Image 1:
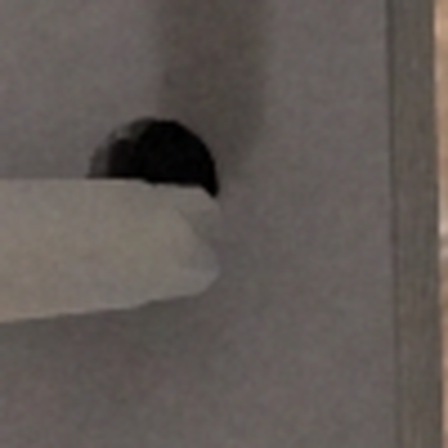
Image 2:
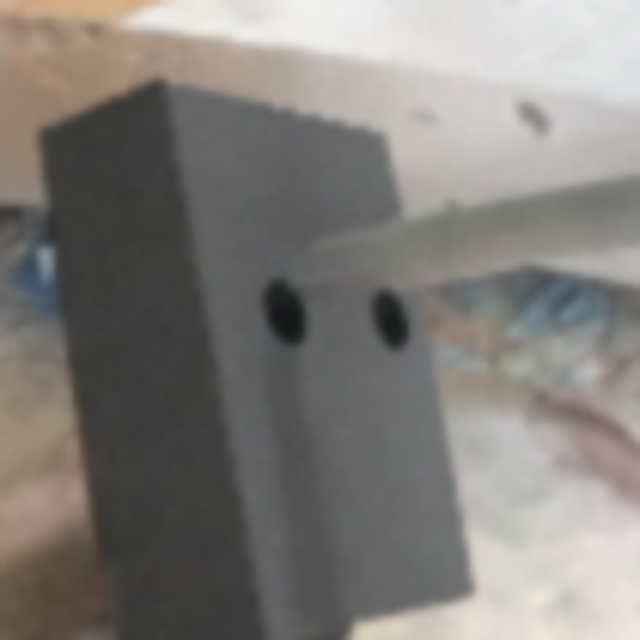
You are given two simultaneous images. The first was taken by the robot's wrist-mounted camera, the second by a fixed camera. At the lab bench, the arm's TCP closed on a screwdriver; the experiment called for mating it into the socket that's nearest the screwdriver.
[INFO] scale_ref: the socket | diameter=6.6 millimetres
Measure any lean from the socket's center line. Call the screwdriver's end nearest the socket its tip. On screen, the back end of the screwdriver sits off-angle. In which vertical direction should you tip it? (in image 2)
Up
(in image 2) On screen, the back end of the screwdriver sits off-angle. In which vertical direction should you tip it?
Up
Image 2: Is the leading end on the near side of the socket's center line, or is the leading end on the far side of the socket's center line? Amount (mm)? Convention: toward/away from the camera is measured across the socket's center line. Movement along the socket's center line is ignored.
1.8 mm to the near side
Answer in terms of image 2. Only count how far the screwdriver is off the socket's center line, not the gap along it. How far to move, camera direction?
1.8 mm away from the camera.
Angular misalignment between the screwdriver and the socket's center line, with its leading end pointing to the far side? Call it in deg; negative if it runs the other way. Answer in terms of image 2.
-5
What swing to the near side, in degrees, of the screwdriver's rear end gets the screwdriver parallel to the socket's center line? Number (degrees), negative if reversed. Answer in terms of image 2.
5
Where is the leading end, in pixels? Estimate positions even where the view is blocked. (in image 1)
(192, 238)
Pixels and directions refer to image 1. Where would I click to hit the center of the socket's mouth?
(152, 183)
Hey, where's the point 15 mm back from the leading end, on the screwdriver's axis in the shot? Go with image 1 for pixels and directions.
(95, 244)
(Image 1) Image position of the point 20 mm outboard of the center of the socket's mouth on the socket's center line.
(62, 216)
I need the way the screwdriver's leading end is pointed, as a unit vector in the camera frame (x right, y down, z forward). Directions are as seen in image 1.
[0.46, -0.01, 0.89]
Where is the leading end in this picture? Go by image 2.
(288, 277)
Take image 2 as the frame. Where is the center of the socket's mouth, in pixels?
(285, 312)
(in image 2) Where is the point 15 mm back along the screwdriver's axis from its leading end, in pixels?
(440, 247)
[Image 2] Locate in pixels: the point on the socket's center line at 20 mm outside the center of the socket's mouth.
(473, 257)
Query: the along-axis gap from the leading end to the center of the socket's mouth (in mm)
2.6
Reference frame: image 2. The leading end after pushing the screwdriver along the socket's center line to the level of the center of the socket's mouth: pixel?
(265, 284)
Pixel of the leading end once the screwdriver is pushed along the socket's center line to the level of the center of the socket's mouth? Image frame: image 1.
(202, 234)
